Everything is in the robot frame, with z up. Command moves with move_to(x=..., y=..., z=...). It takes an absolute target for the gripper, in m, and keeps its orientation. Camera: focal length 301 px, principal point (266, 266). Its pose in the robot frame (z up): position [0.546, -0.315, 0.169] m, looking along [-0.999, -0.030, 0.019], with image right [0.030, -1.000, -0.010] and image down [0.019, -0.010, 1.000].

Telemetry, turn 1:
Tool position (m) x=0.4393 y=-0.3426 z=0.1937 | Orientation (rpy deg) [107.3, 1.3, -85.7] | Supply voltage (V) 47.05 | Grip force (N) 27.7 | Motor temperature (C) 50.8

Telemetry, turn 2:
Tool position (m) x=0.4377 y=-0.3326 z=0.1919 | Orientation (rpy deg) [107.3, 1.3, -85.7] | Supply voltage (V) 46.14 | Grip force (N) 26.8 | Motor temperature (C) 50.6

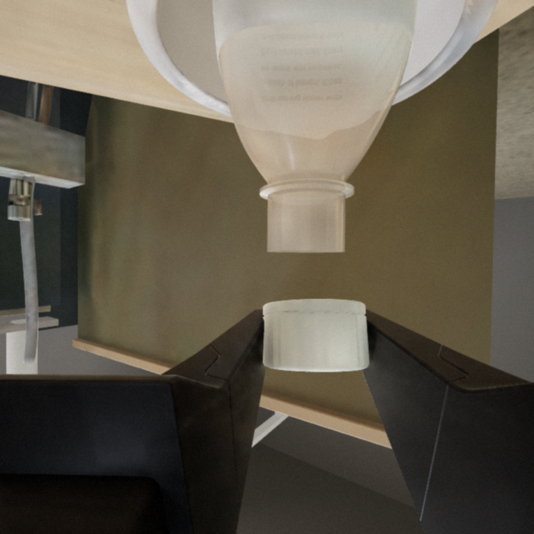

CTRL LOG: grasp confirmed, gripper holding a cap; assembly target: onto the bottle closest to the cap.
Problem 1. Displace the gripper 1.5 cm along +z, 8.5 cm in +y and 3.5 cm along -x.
move_to(x=0.4027, y=-0.2476, z=0.2069)
